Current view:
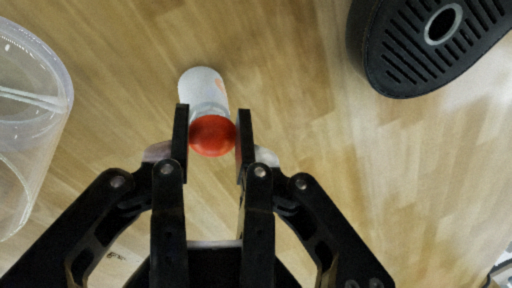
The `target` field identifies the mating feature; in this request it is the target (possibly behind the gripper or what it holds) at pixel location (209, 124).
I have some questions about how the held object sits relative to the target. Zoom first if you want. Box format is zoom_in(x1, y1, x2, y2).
zoom_in(160, 80, 260, 180)
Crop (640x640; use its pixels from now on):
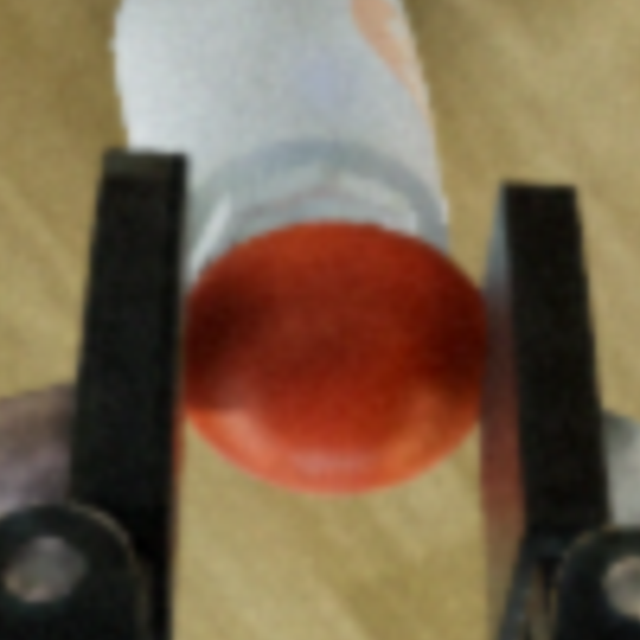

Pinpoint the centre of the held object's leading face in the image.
(336, 346)

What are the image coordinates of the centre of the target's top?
(315, 287)

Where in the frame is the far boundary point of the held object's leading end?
(361, 460)

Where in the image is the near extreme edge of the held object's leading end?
(309, 218)

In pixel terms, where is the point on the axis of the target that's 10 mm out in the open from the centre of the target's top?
(328, 349)

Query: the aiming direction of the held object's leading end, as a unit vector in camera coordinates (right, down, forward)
[-0.13, -0.66, 0.74]

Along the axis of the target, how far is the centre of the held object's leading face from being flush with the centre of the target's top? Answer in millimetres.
11.9 mm

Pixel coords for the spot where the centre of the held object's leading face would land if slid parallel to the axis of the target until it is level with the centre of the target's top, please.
(320, 272)

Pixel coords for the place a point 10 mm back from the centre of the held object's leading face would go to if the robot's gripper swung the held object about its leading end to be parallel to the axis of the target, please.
(351, 415)

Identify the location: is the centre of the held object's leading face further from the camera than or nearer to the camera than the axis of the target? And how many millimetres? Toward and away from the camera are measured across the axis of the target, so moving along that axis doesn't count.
1.6 mm nearer

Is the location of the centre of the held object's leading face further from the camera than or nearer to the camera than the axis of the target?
Nearer
